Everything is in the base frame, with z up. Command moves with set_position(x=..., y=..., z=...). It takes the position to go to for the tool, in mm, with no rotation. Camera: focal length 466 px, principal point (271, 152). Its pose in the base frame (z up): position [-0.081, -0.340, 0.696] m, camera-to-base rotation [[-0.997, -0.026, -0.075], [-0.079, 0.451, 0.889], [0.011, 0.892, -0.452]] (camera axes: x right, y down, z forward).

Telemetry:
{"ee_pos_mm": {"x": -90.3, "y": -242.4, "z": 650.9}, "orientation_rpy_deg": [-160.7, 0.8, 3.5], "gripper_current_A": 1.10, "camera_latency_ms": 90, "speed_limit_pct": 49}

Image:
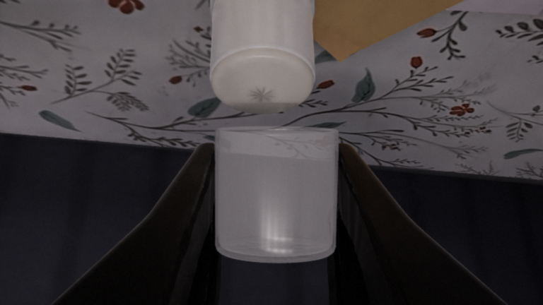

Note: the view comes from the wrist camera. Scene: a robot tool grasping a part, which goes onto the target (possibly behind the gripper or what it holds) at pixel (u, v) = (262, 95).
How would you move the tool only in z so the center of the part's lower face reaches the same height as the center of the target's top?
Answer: set_position(x=-90.3, y=-242.4, z=642.3)
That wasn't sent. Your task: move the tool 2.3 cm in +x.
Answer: set_position(x=-67.3, y=-242.4, z=650.9)
